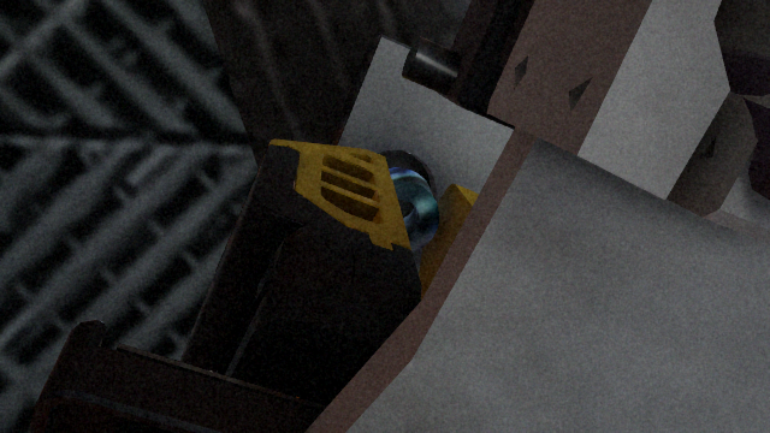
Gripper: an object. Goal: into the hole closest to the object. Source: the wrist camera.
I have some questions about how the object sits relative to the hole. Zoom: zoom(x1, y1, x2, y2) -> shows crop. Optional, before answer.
zoom(310, 90, 480, 260)
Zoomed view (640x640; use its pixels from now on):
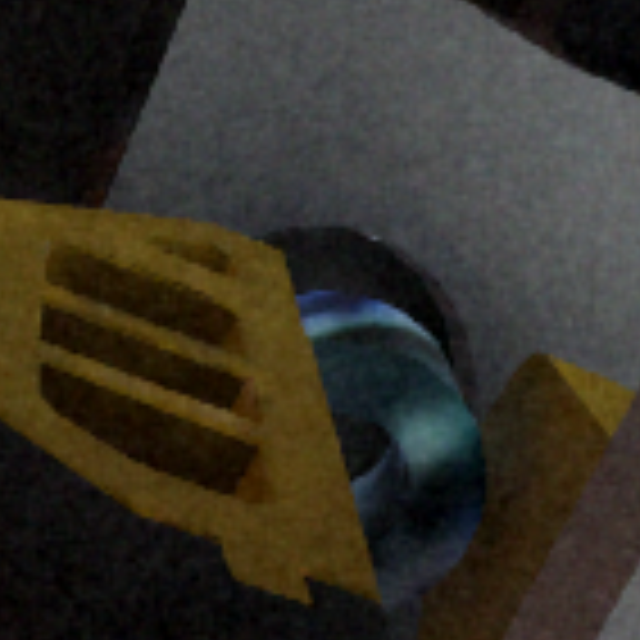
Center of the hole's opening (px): (315, 388)
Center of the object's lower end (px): (324, 421)
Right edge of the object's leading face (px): (462, 422)
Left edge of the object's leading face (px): (185, 420)
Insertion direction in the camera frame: [-0.14, -0.13, 0.98]
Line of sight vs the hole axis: 11 degrees
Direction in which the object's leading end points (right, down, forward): [-0.06, -0.31, 0.95]

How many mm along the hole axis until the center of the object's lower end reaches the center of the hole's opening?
Hard to tell from nearly end-on: about 12 to 33 mm. A look from the side would settle it.
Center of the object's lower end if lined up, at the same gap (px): (357, 416)
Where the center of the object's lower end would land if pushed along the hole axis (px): (286, 392)

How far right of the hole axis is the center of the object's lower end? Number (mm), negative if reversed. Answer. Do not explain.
-2.1

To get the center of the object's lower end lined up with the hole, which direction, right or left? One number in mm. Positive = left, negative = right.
-2.1

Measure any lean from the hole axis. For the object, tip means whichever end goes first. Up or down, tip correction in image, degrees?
Down 10°

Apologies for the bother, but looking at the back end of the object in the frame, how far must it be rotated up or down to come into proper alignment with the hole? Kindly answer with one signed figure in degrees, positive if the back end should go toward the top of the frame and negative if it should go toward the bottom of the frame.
+10°
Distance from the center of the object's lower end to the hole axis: 2.2 mm
